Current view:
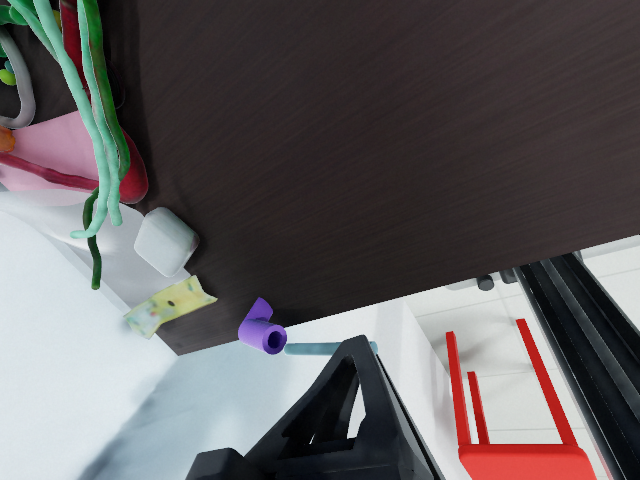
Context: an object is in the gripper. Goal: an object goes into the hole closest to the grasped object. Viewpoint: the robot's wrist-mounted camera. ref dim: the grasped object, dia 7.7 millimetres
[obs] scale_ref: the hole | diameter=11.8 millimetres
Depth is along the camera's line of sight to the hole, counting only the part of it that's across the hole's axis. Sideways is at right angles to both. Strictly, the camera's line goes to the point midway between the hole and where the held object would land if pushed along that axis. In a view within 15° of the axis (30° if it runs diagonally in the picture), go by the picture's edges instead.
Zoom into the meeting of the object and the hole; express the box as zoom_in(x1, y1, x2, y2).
zoom_in(250, 290, 350, 390)
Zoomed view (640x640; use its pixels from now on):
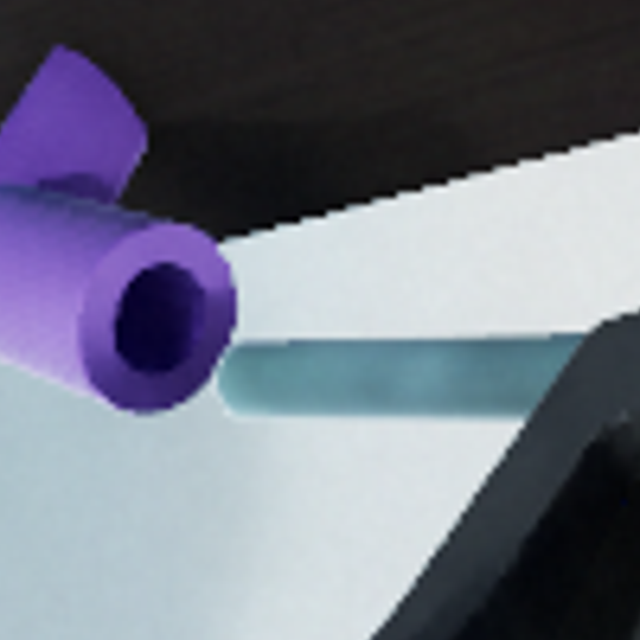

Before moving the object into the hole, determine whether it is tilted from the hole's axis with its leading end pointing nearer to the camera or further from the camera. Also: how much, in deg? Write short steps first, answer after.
Leading end at (241, 379)
30 mm back along its center line: (452, 378)
If it were straight, that would be at (415, 441)
The difference has a component of 23.2 px further from the camera
At about 8.2 px/mm, that's 23.2 / 8.2 = 2.8 mm
Its tail end leans asin(2.8 / 30) = 5° that way, so its leading end points nearer to the camera
=> 5° nearer

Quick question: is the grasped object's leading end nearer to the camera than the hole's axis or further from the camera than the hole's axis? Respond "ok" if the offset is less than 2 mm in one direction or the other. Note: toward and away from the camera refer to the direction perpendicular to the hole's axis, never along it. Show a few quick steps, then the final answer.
Leading end at (241, 379), hole at (160, 318)
Gap along the axis ≈ 10.7 mm
Pushed straight in, it lands at (189, 361)
Its miss has a component of 41.3 px further from the camera
Scale that way ≈ 7.74 px/mm
Offset = 41.3 / 7.74 = 5.3 mm
=> further

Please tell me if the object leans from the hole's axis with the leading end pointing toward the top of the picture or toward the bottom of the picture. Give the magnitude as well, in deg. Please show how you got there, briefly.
Leading end at (241, 379)
30 mm back along its center line: (452, 378)
If it were straight, that would be at (415, 441)
The difference has a component of 71.6 px toward the top of the picture
At about 11.4 px/mm, that's 71.6 / 11.4 = 6.3 mm
Its tail end leans asin(6.3 / 30) = 12° that way, so its leading end points toward the bottom of the picture
=> 12° down

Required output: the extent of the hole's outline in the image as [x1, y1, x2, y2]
[112, 262, 206, 374]

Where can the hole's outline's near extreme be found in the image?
(116, 302)

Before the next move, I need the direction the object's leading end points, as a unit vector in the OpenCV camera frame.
[-0.74, 0.24, 0.63]

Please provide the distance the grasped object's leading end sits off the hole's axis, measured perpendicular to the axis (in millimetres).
6.2

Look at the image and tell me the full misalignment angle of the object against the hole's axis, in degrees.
13
